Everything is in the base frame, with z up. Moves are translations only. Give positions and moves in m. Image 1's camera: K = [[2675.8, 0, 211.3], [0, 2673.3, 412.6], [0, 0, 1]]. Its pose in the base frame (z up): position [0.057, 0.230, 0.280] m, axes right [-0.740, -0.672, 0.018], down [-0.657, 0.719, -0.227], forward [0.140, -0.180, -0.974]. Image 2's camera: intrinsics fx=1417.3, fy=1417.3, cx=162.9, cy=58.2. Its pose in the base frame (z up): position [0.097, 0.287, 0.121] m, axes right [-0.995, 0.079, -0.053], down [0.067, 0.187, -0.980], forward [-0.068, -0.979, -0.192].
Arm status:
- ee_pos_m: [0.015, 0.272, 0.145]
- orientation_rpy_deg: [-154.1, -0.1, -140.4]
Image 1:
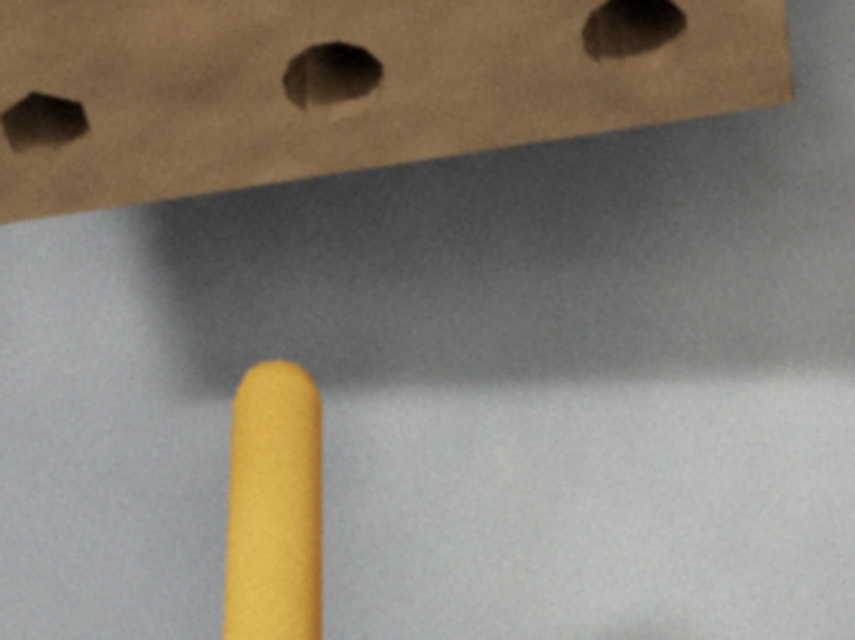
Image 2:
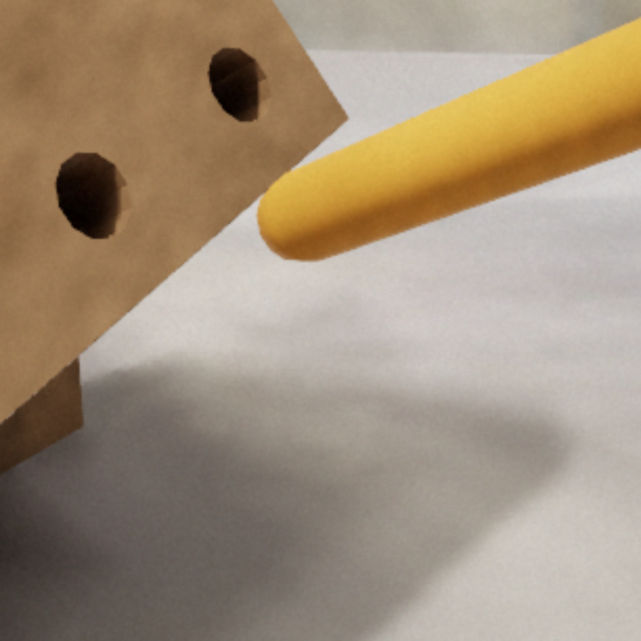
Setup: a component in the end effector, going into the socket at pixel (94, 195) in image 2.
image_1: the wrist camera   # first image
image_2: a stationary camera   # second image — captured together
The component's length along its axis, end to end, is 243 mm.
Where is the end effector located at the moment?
[0.015, 0.272, 0.145]
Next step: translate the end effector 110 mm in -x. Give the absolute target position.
[-0.095, 0.272, 0.145]
